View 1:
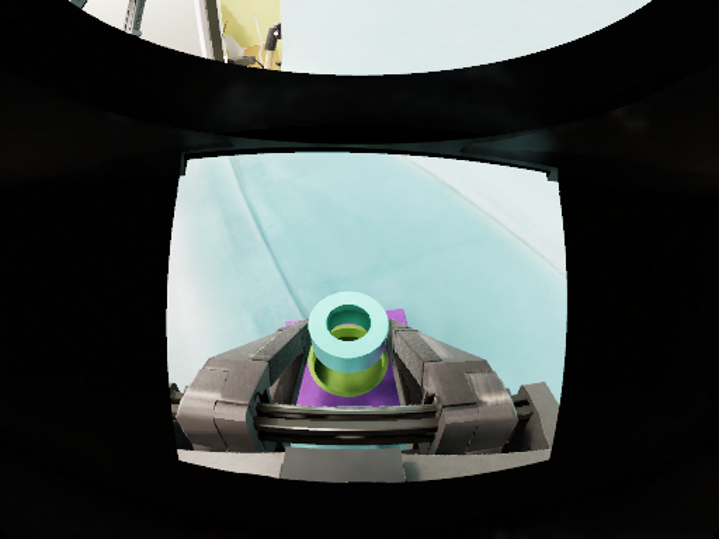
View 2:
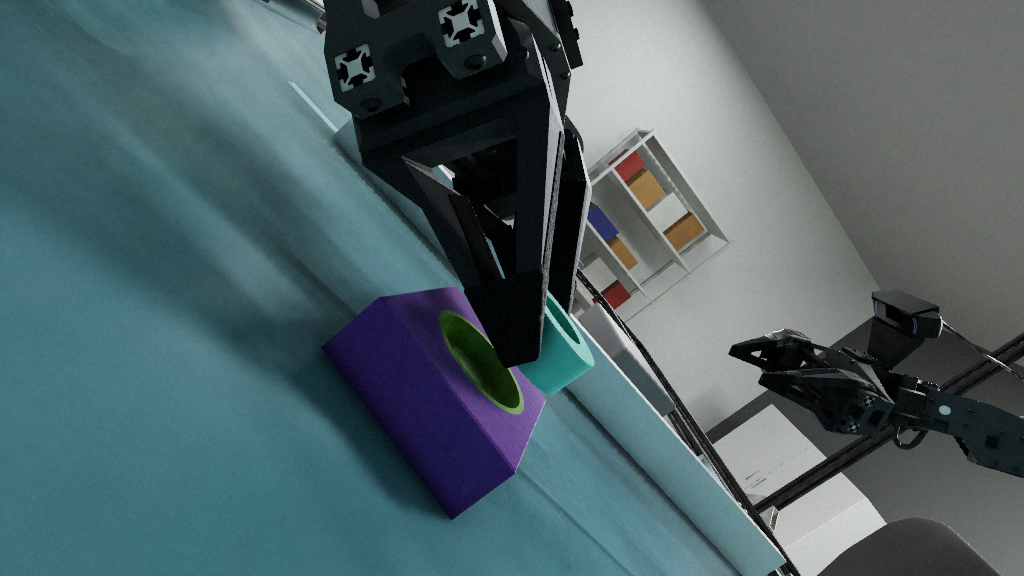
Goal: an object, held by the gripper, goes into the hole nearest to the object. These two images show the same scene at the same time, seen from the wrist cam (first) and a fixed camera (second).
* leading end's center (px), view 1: (348, 340)
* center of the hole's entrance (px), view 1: (348, 358)
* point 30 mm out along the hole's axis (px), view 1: (346, 335)
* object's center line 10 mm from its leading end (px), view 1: (348, 330)
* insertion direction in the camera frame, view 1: [-0.01, 0.66, 0.75]
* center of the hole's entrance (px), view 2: (482, 360)
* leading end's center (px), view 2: (520, 346)
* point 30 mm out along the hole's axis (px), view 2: (542, 312)
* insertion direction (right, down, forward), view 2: [-0.76, 0.63, 0.17]
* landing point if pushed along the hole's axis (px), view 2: (490, 370)
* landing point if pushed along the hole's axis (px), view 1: (349, 351)
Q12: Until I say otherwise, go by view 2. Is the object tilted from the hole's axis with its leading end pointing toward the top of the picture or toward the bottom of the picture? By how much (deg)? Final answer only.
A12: 2° up
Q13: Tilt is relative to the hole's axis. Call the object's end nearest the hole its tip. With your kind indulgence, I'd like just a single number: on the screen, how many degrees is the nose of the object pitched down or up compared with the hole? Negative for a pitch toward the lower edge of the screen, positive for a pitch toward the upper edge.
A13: +2°
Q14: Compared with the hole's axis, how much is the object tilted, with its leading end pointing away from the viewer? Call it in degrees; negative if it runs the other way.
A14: 1
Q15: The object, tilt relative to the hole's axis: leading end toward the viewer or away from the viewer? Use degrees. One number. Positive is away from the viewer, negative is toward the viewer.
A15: 1
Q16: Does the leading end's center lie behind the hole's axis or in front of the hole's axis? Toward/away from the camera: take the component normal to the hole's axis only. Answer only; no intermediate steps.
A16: in front
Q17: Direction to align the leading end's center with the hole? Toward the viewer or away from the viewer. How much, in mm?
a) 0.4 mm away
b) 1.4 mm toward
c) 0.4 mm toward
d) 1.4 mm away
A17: d
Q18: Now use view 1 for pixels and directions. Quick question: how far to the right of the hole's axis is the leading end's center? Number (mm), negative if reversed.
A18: 1.0
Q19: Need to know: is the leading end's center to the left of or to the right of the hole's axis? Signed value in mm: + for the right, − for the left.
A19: 1.0
